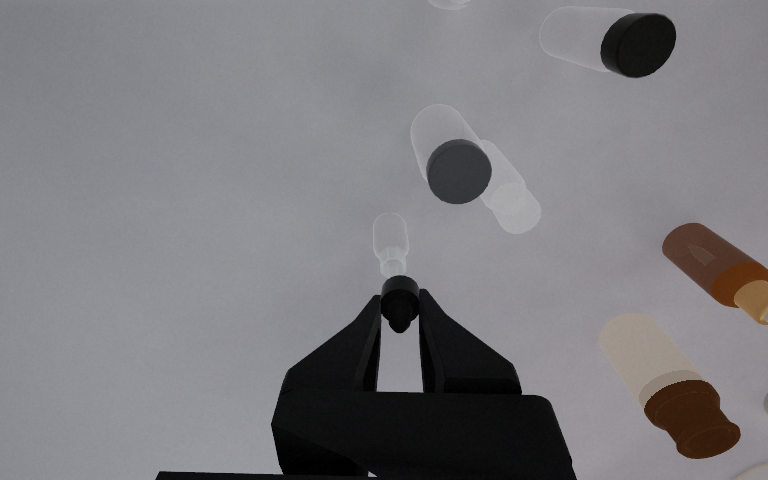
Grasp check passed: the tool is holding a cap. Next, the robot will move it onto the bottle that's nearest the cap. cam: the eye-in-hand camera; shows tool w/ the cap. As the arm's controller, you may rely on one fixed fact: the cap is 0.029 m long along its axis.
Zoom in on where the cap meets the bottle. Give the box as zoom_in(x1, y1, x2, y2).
zoom_in(320, 200, 480, 360)
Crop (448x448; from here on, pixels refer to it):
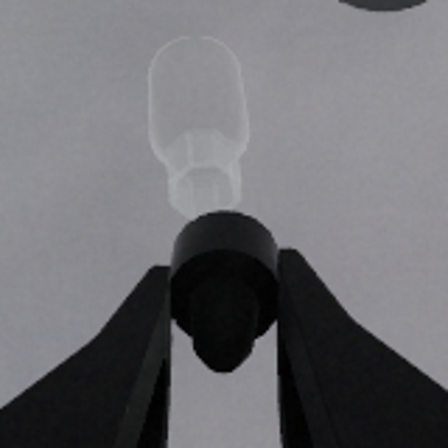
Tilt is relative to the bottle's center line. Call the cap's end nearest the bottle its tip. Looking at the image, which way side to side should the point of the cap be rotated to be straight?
Left
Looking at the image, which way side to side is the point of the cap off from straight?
Right
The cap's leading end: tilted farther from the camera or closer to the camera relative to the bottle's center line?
farther
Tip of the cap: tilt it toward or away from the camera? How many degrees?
Toward, 9°
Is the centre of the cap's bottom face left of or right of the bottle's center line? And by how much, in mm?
2.3 mm right
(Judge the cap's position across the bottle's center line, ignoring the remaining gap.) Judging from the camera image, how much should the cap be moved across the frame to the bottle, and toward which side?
2.3 mm toward the left
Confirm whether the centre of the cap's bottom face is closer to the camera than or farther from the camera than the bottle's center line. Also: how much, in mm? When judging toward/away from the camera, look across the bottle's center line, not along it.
2.6 mm farther
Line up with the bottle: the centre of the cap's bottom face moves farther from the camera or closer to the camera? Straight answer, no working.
closer
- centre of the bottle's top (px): [205, 191]
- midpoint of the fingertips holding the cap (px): [223, 288]
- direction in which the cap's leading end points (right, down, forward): [0.04, -0.39, 0.92]
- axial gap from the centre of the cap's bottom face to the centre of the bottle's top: 16.3 mm
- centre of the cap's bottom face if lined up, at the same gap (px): [210, 246]
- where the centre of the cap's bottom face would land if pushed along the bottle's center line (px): [219, 201]
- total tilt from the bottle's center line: 10 deg
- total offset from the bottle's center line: 3.5 mm
